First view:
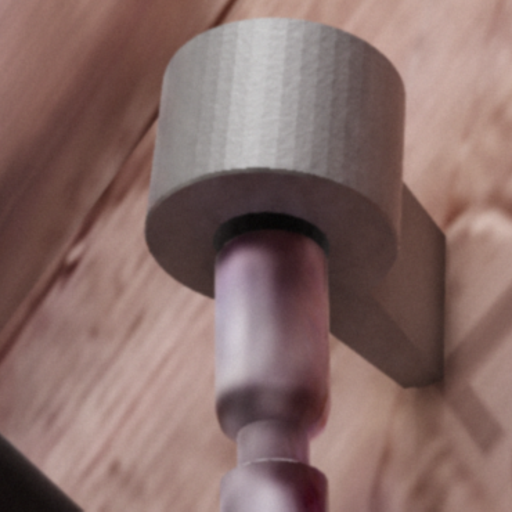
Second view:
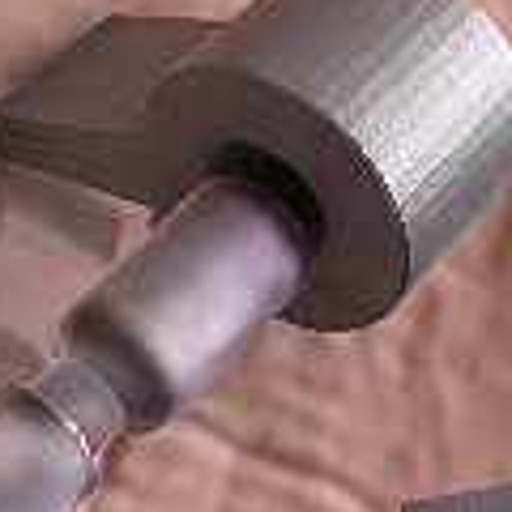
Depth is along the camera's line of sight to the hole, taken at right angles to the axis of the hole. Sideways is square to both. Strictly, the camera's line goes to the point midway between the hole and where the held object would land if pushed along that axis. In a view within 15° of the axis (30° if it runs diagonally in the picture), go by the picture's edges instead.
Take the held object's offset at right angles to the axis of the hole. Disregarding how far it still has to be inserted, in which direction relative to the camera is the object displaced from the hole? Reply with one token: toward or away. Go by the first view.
toward

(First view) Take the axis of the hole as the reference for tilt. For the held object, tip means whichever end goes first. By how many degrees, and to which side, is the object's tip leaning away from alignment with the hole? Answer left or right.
5 degrees, left

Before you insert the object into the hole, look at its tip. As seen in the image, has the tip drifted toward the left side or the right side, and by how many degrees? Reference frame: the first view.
The left side, 5 degrees
